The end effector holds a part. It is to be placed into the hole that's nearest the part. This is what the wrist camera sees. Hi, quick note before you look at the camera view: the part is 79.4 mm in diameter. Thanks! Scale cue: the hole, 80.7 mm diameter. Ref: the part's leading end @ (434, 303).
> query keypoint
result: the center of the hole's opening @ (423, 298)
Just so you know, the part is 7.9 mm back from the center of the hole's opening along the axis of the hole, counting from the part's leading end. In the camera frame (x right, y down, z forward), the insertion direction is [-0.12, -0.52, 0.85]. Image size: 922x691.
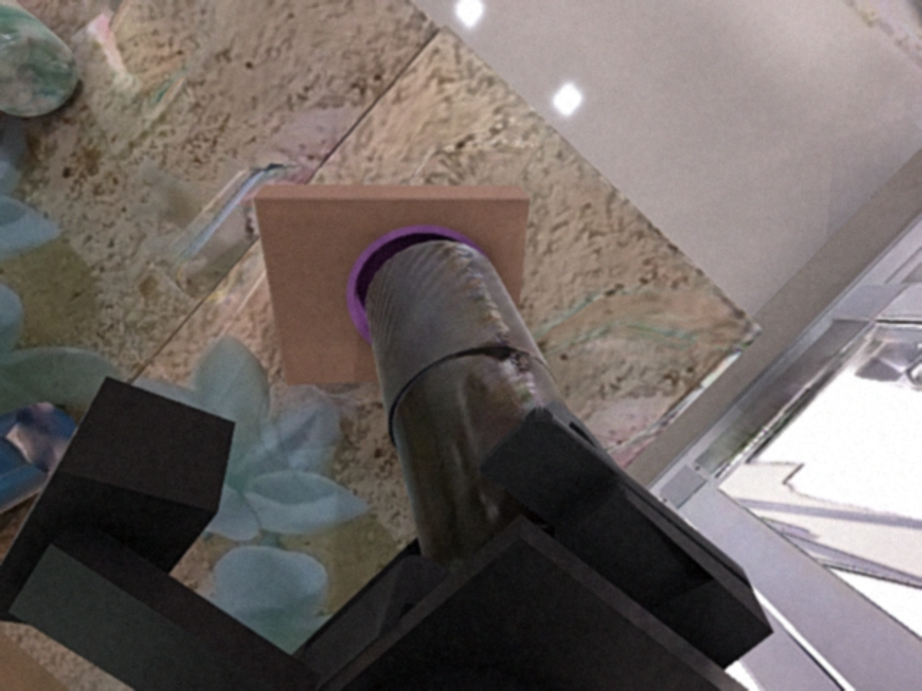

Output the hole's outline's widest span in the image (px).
137
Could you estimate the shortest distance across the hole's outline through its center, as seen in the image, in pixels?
122
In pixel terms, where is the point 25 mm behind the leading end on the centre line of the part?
(443, 327)
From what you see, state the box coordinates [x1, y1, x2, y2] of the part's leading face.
[365, 240, 499, 356]
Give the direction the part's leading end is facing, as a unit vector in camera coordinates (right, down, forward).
[-0.23, -0.59, 0.77]
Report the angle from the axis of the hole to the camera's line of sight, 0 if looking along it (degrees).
26
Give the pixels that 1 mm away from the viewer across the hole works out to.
1.5
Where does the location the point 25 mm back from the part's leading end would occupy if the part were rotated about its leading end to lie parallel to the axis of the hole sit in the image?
(438, 323)
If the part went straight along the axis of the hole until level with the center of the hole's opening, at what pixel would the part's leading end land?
(433, 297)
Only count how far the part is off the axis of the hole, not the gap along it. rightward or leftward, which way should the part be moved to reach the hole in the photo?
leftward
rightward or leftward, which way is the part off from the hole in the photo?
rightward
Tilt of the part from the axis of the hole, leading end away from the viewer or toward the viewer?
Toward
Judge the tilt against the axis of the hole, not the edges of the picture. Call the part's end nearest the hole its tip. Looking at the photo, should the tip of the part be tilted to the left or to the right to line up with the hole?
To the right.
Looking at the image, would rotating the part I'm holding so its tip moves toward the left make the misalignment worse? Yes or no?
Yes
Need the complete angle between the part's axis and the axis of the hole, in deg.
9
